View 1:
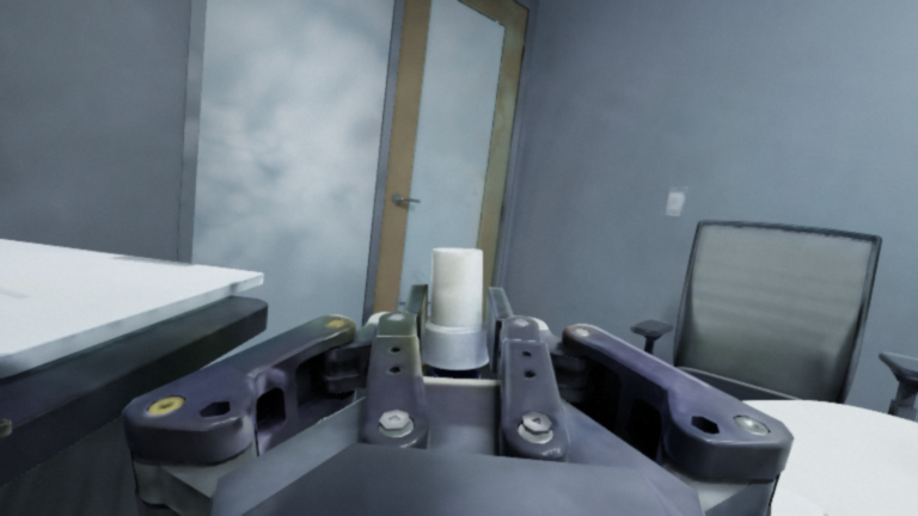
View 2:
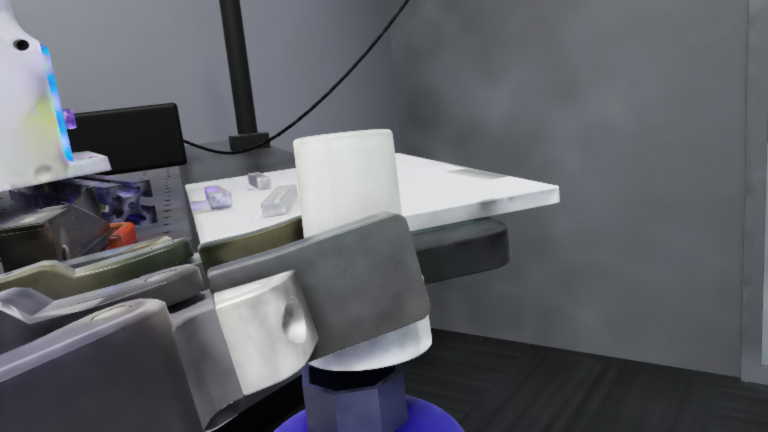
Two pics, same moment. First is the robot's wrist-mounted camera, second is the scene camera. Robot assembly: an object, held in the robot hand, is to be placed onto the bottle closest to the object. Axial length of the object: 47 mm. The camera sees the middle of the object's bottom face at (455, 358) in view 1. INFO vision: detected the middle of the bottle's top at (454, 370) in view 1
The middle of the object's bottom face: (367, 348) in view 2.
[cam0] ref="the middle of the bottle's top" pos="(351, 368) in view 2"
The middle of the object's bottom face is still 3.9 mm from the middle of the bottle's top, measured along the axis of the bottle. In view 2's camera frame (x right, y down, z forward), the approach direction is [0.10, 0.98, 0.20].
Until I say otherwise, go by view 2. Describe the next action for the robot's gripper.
Swing the object's upper end 6° toward the camera, pivoting on its leading end. Move the object 4.0 mm left and 1.0 mm toward the camera. Then push it straight on.
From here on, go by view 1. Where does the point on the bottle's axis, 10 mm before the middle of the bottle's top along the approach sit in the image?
(457, 348)
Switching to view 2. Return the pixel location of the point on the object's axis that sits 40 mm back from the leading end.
(347, 167)
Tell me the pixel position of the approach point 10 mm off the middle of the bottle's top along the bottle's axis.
(346, 326)
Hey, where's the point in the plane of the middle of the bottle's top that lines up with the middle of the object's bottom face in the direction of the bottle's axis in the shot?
(369, 364)
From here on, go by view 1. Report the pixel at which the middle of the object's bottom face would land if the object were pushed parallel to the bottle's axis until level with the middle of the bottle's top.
(454, 367)
